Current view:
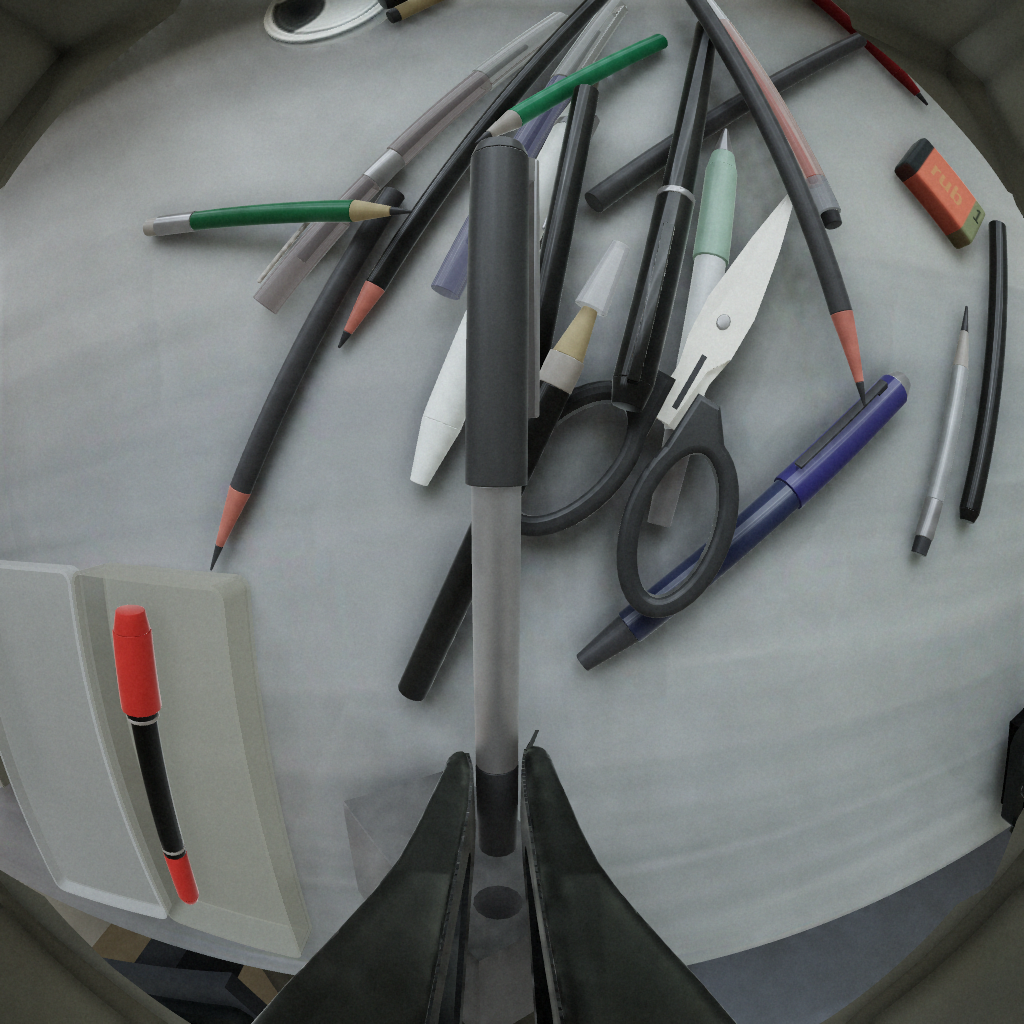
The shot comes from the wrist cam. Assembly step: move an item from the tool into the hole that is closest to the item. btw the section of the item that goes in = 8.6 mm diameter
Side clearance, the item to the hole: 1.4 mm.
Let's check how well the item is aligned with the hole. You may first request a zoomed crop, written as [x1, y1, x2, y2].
[350, 690, 590, 930]
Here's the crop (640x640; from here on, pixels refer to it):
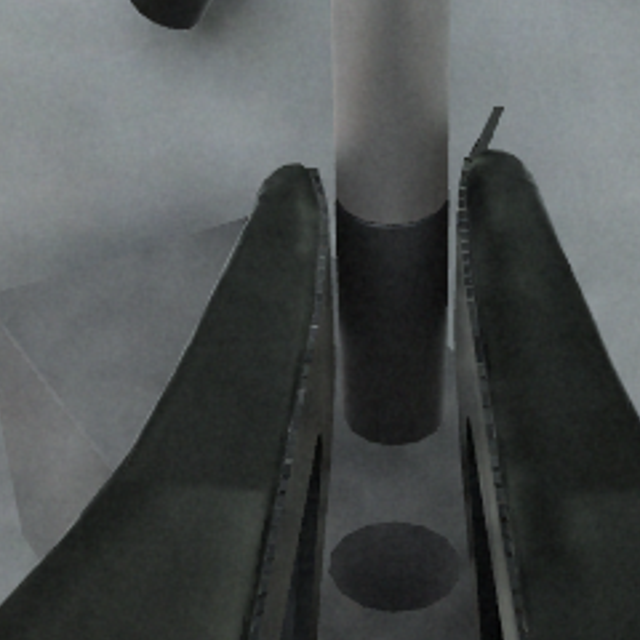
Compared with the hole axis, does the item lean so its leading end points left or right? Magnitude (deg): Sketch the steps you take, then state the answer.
Leading end at [394, 411]
30 mm back along its center line: [391, 123]
If it were straight, that would be at [398, 111]
The difference has a component of 6.3 px left
At about 13.88 px/mm, that's 6.3 / 13.88 = 0.5 mm
Its rear end leans asin(0.5 / 30) = 1° that way, so its leading end points right
Answer: Right, 1 deg
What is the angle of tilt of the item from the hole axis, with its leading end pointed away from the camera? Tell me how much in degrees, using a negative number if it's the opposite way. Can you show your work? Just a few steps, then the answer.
If it were straight, the item would be seen about 48° from end-on
It's seen about 45° from end-on
Its rear end leans 48 - 45 = 3° towards the camera, so its leading end points away from the camera
Answer: 3
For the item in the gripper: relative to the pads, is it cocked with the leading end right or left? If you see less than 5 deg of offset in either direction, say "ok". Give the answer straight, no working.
ok
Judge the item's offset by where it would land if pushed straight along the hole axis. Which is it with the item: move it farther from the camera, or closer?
Move it closer to the camera, 3.9 mm.
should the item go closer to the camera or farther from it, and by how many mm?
closer to the camera, 3.9 mm
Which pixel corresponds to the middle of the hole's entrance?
[395, 565]
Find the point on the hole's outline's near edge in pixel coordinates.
[394, 612]
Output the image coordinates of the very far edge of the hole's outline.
[395, 521]
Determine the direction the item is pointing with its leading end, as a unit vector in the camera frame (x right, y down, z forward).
[-0.01, 0.99, 0.15]
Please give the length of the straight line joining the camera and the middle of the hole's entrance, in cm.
12.9 cm
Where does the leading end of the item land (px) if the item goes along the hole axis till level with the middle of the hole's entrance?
[392, 534]
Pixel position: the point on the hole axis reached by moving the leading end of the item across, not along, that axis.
[396, 442]
